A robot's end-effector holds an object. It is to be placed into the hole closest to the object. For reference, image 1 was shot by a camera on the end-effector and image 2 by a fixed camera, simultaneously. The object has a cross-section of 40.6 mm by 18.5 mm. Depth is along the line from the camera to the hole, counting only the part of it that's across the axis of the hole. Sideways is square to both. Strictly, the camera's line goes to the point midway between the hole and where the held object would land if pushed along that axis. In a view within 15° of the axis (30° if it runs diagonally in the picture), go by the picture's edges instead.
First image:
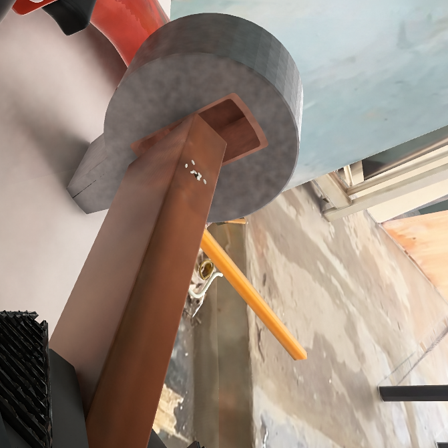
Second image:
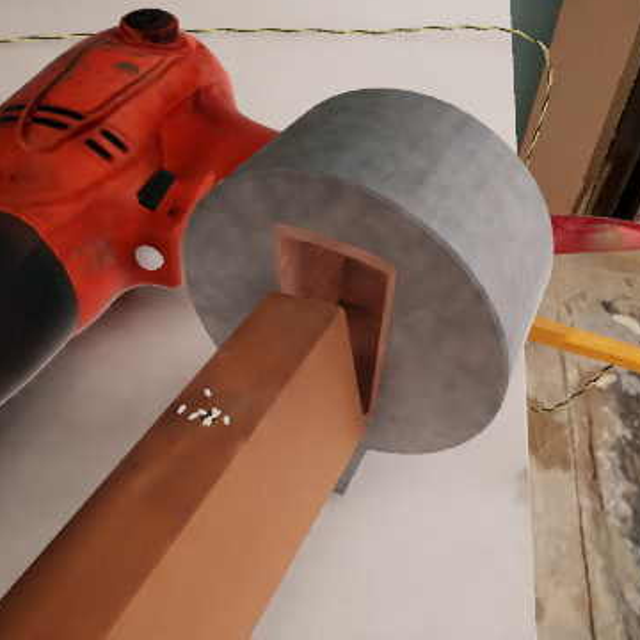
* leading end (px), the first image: x=176, y=155
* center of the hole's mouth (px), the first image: x=198, y=144
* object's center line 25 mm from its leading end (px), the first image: x=163, y=190
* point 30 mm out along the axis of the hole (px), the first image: x=185, y=187
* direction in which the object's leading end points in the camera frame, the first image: [0.25, -0.57, 0.79]
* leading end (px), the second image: x=319, y=365
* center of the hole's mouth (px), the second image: x=328, y=331
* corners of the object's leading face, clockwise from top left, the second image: x=267, y=289, x=344, y=306, x=365, y=433, x=299, y=412
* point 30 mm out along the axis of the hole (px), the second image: x=254, y=434
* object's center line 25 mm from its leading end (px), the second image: x=260, y=451
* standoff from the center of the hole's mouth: 0.20 cm
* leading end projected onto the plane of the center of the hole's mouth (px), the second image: x=323, y=359
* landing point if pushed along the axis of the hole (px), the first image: x=177, y=152
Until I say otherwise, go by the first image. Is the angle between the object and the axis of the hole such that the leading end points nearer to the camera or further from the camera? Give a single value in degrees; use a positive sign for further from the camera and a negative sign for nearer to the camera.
-0.6
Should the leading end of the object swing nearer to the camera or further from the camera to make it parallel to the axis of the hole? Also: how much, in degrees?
0.6° further
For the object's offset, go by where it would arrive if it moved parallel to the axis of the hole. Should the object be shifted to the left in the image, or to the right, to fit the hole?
It should be shifted to the right.
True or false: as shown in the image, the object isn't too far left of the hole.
False
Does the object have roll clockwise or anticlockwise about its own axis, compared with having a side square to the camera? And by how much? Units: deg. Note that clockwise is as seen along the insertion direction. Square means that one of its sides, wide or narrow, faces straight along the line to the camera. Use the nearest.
27.9° clockwise
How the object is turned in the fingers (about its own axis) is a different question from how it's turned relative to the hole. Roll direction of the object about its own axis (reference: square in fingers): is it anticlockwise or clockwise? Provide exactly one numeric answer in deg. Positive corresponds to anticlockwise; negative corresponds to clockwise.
-0.9
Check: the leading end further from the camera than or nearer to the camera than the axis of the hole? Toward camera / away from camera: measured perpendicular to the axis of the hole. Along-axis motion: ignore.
further
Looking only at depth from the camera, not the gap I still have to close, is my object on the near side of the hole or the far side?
It's on the far side.
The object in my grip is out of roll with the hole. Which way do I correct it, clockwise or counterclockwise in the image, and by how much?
Clockwise, by 11.8°.
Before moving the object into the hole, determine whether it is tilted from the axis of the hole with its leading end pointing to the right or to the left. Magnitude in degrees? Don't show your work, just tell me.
0.7° right
